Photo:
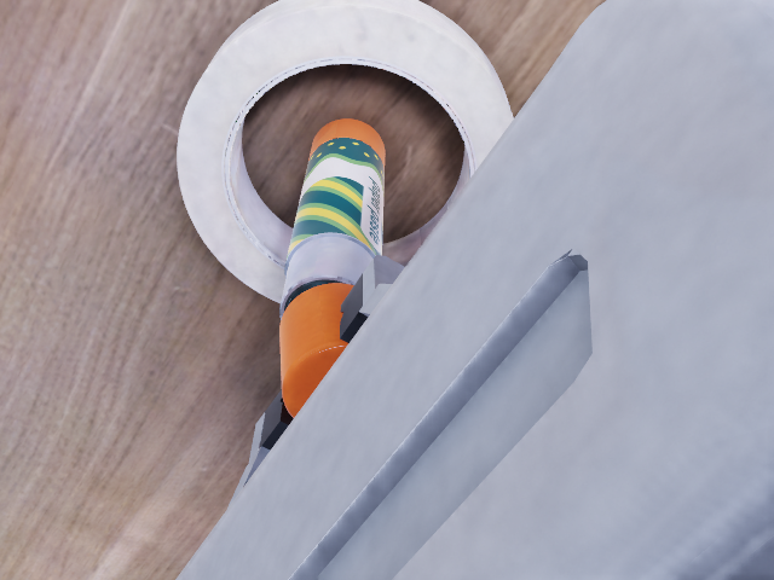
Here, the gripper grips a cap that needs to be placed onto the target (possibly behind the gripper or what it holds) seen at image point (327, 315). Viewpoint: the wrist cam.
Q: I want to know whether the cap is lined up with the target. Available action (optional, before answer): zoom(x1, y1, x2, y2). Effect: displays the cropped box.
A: zoom(240, 220, 430, 410)
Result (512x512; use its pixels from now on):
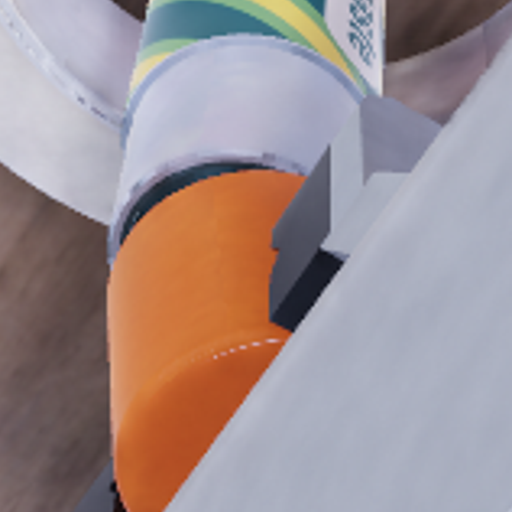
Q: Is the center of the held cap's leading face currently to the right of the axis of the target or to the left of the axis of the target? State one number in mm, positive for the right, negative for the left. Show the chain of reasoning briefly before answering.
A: Leading end at (253, 293), target at (236, 259)
Gap along the axis ≈ 5.8 mm
Pushed straight on, it lands at (257, 255)
Its miss has a component of 20.7 px to the right
Scale that way ≈ 10.64 px/mm
Offset = 20.7 / 10.64 = 1.9 mm
Answer: 1.9
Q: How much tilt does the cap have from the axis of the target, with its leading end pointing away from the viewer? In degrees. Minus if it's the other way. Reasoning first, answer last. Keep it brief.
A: If it were straight, the cap would be seen about 38° from end-on
It's seen about 35° from end-on
Its back end leans 38 - 35 = 3° toward the viewer, so its leading end points away from the viewer
Answer: 3
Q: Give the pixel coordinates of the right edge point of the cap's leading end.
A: (395, 298)
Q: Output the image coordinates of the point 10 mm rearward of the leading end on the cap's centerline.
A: (262, 359)
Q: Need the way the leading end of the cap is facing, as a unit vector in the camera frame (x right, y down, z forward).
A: [-0.13, -0.53, 0.84]
